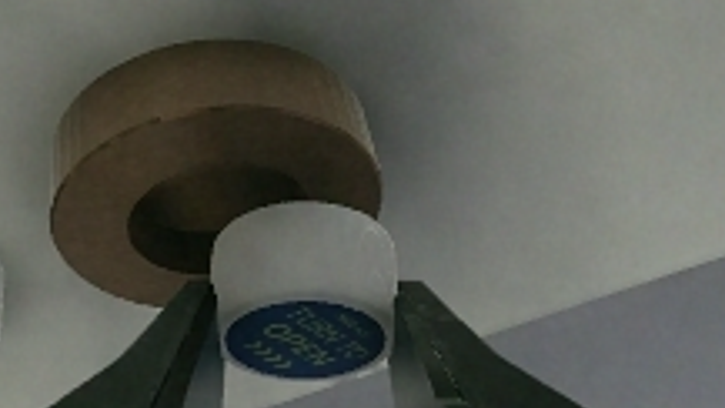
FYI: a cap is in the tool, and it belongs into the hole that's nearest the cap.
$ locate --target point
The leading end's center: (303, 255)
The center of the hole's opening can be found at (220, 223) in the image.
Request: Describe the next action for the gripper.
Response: Swing the cap's back end 8.5 degrees right, pivoting on its leading end. Move the cap 12.8 mm left and 3.6 mm closer to the camera. Then push it straight in.
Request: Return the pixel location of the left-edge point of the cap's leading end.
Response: (213, 259)
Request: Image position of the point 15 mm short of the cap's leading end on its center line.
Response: (305, 337)
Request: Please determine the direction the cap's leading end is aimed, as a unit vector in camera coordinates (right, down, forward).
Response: [0.02, -0.74, 0.67]
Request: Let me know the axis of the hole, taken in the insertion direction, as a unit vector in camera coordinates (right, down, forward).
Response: [-0.13, -0.73, 0.67]
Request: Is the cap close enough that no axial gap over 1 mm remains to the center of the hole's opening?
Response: no
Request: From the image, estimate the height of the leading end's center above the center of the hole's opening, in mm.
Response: 6.7 mm
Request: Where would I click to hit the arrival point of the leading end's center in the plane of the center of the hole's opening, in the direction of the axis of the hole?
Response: (296, 223)
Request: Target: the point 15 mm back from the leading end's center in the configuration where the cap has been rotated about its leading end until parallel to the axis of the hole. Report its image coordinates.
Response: (319, 336)
